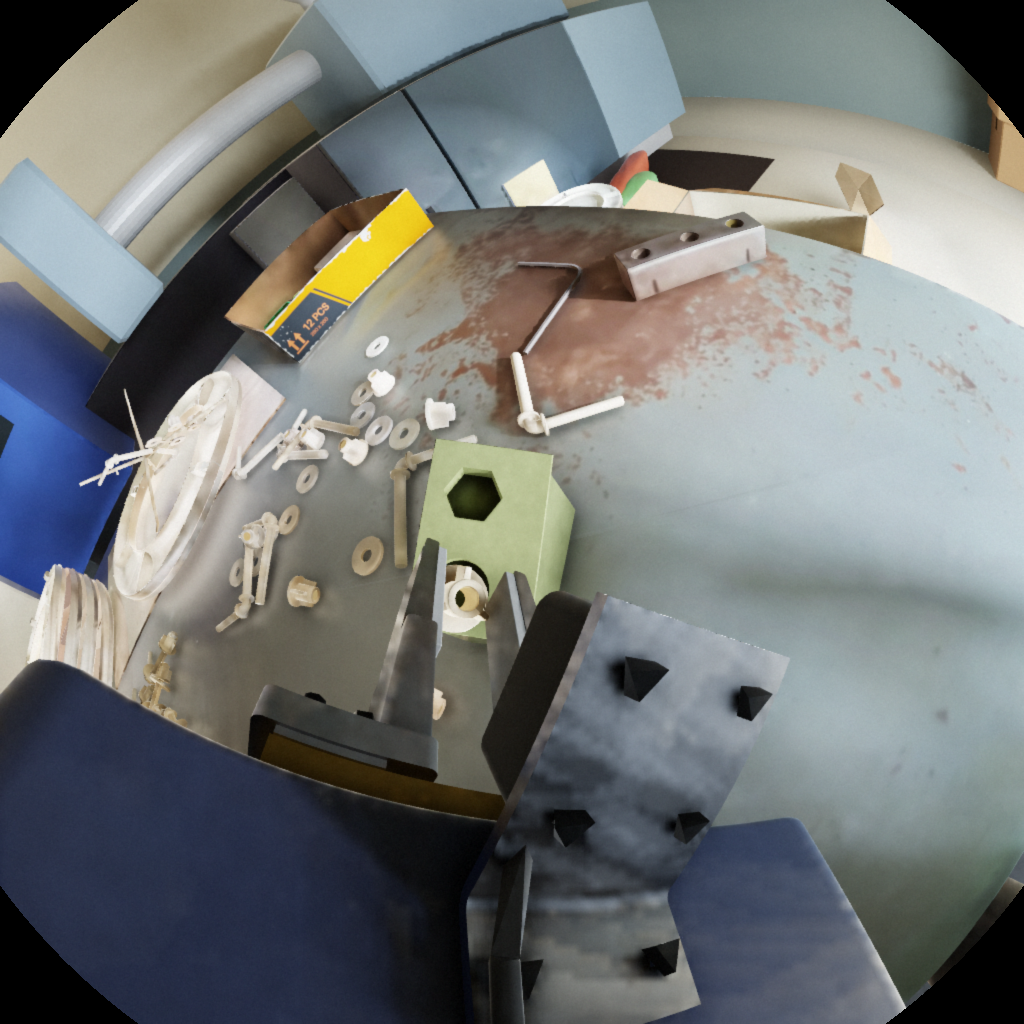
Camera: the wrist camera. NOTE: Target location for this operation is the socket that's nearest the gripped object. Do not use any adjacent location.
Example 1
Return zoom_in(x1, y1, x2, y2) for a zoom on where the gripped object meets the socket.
zoom_in(390, 540, 540, 690)
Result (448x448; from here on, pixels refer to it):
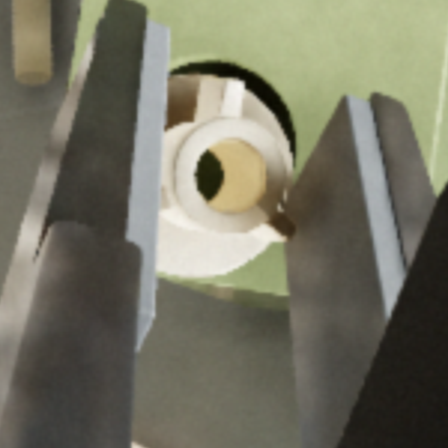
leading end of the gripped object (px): (191, 175)
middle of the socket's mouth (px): (203, 146)
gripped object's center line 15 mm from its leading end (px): (222, 175)
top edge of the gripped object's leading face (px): (192, 75)
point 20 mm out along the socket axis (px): (189, 145)
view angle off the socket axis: 5°
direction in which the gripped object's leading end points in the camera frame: [-0.34, 0.19, 0.92]
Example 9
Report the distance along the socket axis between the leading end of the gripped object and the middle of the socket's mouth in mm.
Unclear when looking along the axis: roughly 16 to 34 mm. A side view would settle it.
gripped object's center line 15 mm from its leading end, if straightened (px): (178, 177)
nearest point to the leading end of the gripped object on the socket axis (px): (188, 145)
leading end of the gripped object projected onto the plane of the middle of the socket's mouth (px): (206, 173)
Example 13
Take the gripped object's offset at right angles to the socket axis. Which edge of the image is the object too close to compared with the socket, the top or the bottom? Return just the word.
bottom
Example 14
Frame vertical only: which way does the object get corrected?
Toward the top
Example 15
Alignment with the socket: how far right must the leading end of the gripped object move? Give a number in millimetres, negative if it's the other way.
0
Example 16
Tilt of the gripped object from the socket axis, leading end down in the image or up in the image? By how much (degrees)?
down, 1°
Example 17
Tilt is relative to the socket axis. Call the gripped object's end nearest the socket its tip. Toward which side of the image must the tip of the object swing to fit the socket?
Right
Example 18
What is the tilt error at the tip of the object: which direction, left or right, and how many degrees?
Left, 18°
